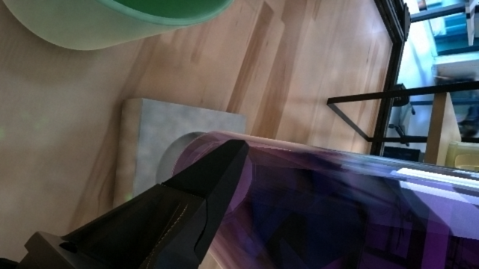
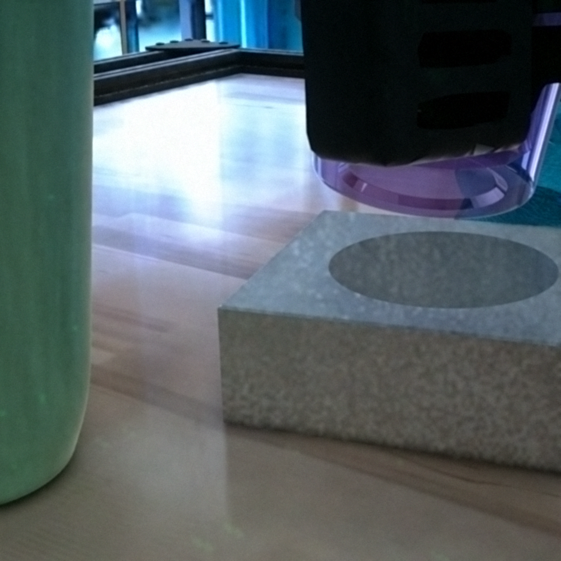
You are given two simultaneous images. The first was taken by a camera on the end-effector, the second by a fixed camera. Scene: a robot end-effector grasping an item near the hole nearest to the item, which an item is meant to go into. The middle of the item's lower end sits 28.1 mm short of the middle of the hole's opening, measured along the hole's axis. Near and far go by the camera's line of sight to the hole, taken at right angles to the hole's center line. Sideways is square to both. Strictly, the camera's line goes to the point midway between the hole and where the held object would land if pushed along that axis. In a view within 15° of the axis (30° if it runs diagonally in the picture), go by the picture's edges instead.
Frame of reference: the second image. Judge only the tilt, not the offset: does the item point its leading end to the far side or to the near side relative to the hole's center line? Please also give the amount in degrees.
5° to the far side
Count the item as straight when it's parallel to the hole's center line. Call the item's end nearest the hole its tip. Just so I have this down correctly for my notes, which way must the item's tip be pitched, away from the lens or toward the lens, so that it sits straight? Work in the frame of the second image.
Toward
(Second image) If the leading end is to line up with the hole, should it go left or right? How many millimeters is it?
6.3 mm right
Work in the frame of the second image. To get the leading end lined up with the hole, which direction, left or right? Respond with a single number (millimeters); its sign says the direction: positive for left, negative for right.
-6.3
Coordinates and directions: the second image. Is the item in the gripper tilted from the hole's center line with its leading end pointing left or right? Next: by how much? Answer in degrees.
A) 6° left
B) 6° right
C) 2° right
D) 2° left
A
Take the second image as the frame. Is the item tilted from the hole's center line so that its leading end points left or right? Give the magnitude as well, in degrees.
6° left
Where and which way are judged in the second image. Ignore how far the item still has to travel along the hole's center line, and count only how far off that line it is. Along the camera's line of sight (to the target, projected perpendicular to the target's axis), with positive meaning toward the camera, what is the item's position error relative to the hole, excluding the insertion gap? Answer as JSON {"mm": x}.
{"mm": 5.3}
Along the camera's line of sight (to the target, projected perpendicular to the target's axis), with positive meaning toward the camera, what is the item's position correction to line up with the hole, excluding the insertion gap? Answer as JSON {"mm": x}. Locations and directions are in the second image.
{"mm": -5.3}
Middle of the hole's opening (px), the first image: (196, 174)
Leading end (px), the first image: (212, 175)
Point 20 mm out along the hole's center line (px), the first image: (212, 180)
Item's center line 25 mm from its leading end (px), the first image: (235, 188)
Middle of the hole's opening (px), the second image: (441, 265)
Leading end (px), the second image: (422, 177)
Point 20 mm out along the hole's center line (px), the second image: (443, 200)
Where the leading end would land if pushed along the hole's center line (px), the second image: (419, 271)
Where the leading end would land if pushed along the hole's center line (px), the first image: (190, 168)
